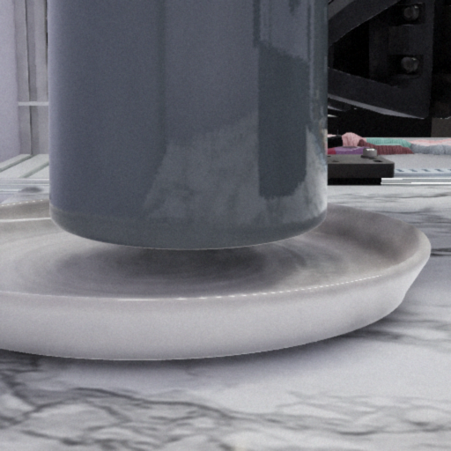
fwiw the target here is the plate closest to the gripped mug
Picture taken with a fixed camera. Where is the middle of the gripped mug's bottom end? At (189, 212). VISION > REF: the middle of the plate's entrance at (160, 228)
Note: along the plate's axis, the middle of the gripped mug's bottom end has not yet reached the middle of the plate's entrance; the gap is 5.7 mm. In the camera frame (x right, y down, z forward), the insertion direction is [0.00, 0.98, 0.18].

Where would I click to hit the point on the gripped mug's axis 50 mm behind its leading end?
(189, 68)

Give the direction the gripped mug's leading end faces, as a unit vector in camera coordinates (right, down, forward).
[-0.01, 0.97, 0.25]

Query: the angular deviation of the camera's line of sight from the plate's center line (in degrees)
79°

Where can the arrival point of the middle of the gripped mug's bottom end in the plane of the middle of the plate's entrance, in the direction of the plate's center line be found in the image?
(189, 228)

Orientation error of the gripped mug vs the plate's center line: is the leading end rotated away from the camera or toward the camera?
Away

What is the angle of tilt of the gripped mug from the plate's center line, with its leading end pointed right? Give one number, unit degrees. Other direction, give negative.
0

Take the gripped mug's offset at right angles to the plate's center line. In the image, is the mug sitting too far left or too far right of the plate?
Right

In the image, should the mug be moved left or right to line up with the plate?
Left

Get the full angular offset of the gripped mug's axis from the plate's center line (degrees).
4°
